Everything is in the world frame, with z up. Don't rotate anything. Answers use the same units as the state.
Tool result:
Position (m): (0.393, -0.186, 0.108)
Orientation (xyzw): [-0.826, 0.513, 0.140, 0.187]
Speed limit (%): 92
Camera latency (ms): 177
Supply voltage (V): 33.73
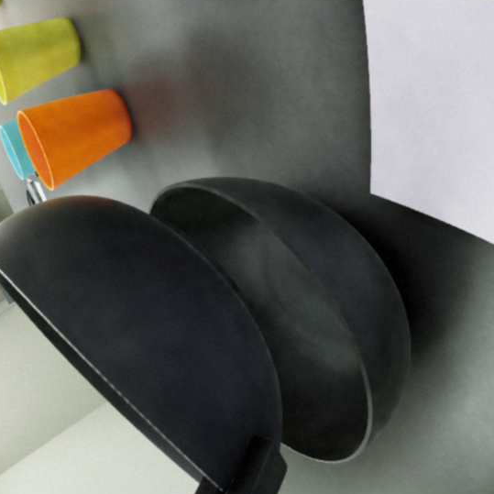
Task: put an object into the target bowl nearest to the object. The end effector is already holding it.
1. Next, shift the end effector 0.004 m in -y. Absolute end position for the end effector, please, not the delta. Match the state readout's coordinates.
(0.393, -0.190, 0.108)
